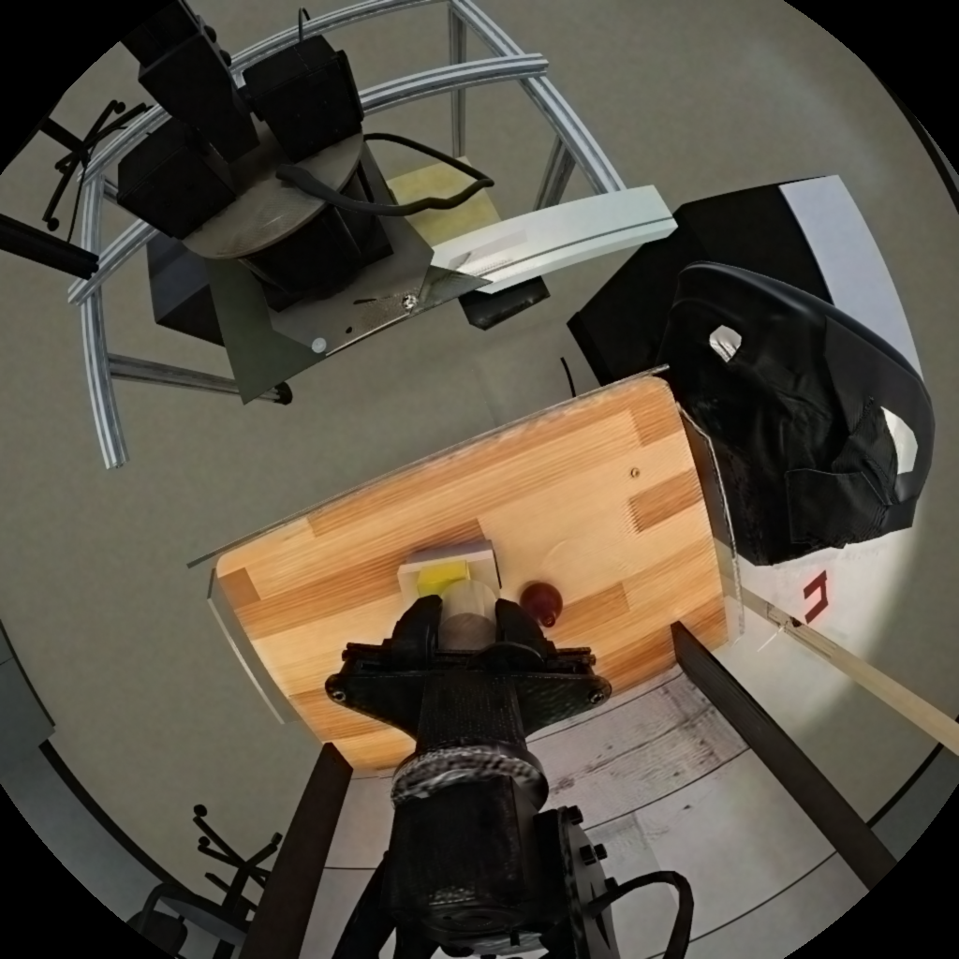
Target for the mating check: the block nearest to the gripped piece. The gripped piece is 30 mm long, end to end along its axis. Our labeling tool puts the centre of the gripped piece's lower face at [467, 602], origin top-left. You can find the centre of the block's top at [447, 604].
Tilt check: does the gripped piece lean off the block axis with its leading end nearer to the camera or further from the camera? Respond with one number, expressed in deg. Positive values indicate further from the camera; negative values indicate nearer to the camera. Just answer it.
-10
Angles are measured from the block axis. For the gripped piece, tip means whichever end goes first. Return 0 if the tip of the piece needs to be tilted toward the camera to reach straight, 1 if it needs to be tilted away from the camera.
1
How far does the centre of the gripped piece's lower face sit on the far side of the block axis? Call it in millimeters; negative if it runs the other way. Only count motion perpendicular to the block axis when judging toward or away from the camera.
-4.0
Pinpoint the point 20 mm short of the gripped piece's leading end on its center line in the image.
[468, 625]
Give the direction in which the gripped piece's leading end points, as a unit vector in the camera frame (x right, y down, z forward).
[-0.03, -0.27, 0.96]
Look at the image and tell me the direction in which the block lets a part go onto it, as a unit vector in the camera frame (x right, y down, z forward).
[-0.04, -0.11, 0.99]
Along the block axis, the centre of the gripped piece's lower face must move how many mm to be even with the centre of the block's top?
5.4 mm
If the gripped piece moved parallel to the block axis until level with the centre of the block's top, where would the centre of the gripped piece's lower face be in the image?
[467, 598]
